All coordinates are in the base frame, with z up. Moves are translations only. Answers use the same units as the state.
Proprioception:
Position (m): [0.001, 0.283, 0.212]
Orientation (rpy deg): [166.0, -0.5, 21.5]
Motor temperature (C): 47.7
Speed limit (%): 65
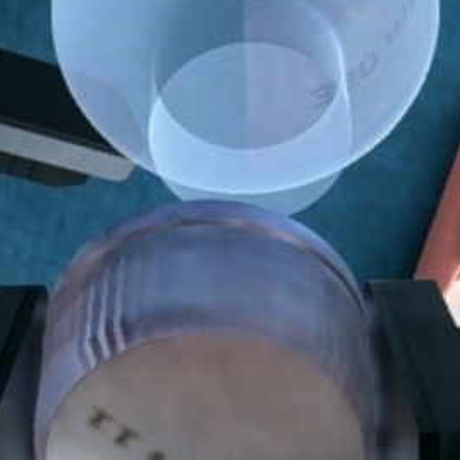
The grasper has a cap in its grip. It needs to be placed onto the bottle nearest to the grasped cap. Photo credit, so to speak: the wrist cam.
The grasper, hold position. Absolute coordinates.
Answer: [0.001, 0.283, 0.212]
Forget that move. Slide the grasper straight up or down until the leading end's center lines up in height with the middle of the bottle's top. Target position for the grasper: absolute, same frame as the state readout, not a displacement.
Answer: [0.001, 0.283, 0.178]
